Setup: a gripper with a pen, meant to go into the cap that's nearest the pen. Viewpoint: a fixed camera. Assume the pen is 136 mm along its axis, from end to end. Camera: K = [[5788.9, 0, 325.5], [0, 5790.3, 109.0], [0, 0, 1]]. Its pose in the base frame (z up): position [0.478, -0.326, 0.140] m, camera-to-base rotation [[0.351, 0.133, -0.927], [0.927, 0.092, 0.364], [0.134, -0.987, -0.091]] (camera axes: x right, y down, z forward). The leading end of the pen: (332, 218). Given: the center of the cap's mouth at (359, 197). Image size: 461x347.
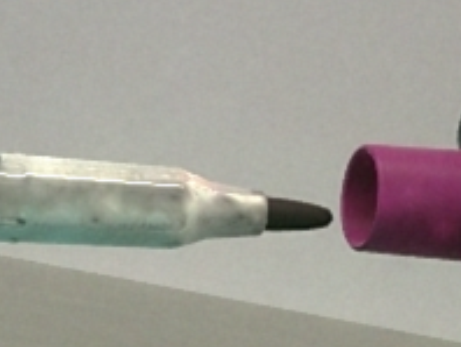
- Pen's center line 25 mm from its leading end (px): (89, 203)
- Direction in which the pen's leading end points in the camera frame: [0.95, 0.06, 0.31]
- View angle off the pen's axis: 72°
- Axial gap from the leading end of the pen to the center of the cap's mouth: 3 mm
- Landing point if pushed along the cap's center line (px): (364, 220)
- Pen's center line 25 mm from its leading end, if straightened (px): (94, 199)
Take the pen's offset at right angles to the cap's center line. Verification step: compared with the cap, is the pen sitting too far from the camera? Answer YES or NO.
NO
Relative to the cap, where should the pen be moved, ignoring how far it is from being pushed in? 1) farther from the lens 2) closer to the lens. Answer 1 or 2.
1
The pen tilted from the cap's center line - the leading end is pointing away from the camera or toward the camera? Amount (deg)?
Toward, 3°
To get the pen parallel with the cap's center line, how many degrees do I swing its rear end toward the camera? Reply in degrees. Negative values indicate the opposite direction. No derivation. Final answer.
3
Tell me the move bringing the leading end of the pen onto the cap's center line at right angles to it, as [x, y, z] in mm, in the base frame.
[-2.1, 0.0, 2.0]
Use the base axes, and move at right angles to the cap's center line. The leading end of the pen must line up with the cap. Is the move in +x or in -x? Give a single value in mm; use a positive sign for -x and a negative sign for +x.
2
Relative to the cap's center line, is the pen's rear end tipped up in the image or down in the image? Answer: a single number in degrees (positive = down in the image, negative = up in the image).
1
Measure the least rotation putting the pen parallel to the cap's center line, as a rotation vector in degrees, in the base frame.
[-1, 0, 3]
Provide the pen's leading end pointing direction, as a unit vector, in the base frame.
[0.05, 1.00, 0.04]
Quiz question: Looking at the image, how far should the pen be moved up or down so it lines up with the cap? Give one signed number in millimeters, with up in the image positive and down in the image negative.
+2 mm
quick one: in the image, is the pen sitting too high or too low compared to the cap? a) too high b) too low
b
